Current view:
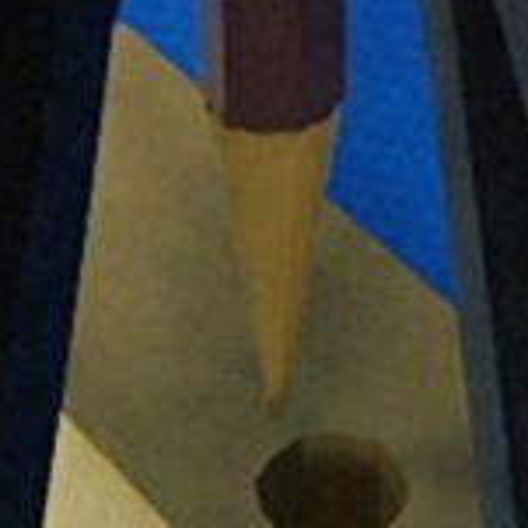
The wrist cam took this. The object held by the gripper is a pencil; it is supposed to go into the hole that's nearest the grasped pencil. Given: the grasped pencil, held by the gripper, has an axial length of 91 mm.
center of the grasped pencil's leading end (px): (277,418)
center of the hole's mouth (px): (332,489)
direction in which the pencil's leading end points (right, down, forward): [-0.01, 0.90, 0.43]
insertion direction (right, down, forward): [-0.01, 0.86, 0.51]
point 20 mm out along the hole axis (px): (329,191)
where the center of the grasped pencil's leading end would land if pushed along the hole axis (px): (278,458)
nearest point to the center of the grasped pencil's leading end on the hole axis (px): (331,449)
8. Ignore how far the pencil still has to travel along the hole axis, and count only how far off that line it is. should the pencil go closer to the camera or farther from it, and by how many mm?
closer to the camera, 2.2 mm
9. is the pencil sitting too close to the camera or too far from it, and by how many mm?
too far from the camera, 2.2 mm
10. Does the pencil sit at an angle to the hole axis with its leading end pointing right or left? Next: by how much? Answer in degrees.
0 degrees
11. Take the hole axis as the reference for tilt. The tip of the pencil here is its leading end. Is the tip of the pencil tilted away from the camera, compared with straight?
No
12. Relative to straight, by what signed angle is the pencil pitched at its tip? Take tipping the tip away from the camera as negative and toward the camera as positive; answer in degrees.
+5°
